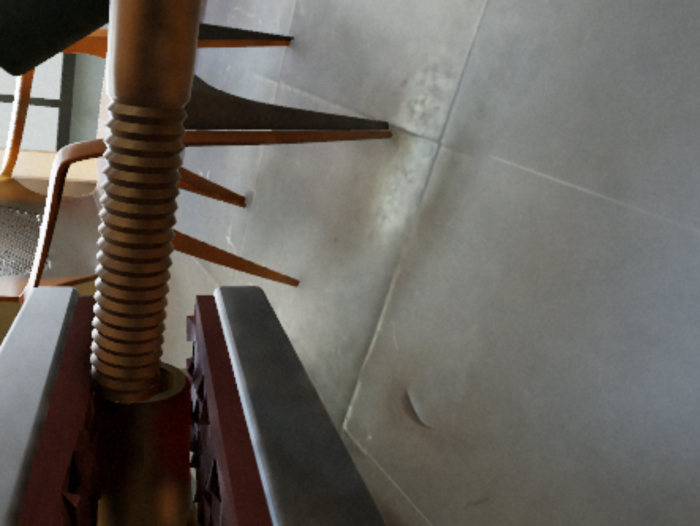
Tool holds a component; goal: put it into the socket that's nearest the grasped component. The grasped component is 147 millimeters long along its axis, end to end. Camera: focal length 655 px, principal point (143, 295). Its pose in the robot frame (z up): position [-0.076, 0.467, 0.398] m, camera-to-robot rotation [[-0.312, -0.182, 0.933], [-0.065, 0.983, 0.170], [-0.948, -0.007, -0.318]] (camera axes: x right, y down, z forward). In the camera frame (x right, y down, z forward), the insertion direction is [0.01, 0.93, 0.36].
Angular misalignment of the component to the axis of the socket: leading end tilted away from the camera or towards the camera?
away
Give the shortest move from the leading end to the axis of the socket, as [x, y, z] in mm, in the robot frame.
[3.6, -1.0, -2.8]
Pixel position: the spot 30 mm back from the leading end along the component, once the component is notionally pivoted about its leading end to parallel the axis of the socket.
(115, 37)
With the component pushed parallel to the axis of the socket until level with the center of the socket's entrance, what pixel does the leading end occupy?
(123, 402)
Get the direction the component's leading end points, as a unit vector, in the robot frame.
[0.22, 0.97, -0.05]
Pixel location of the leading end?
(123, 391)
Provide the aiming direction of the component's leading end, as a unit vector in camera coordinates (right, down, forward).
[-0.08, 0.92, 0.38]
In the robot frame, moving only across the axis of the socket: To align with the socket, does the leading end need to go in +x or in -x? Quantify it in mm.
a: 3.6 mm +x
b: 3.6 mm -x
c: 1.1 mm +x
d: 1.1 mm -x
a
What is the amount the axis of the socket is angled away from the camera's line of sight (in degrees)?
62°
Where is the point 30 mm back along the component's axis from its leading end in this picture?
(152, 38)
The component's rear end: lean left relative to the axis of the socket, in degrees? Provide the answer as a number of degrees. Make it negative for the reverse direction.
-5
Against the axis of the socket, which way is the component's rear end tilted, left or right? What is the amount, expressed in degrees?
right, 5°
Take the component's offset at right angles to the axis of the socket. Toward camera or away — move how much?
4.4 mm away from the camera.
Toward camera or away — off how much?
4.4 mm toward the camera.
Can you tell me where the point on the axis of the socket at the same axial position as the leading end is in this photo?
(141, 368)
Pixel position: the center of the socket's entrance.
(141, 379)
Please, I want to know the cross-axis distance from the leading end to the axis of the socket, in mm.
4.7 mm
